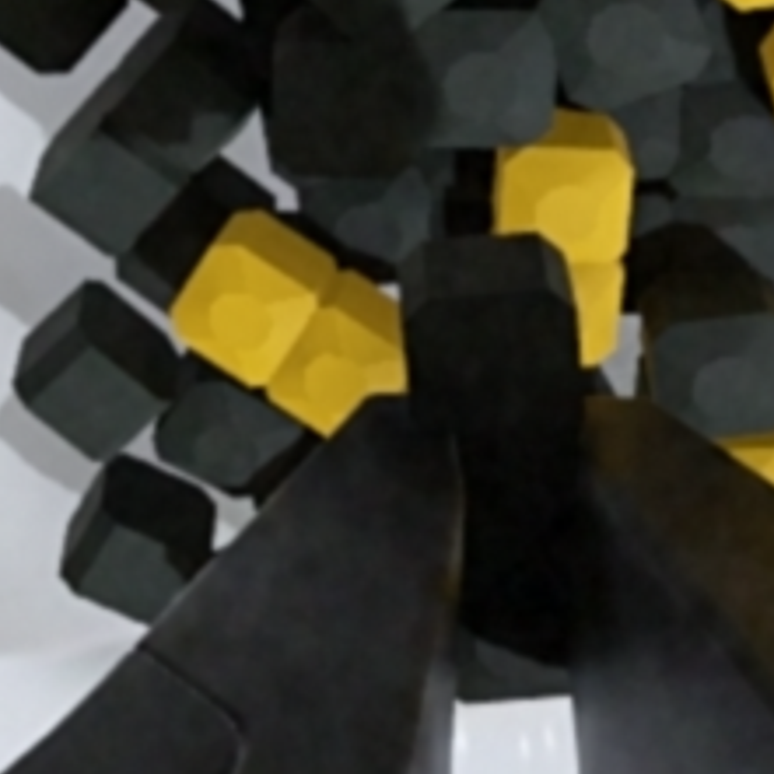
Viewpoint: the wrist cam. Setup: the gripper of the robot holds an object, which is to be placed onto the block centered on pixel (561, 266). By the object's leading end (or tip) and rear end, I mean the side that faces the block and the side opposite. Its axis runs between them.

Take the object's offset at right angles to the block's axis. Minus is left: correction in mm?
5.0 mm

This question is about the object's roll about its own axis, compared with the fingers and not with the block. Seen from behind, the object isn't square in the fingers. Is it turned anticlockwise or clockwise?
anticlockwise

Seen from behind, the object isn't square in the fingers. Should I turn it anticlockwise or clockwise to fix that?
clockwise

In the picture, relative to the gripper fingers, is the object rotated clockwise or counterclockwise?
It's rotated counterclockwise.

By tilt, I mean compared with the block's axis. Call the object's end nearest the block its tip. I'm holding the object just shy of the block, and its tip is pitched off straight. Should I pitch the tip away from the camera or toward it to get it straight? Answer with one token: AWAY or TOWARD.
TOWARD

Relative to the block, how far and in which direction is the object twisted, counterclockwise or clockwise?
It's twisted 8° counterclockwise.
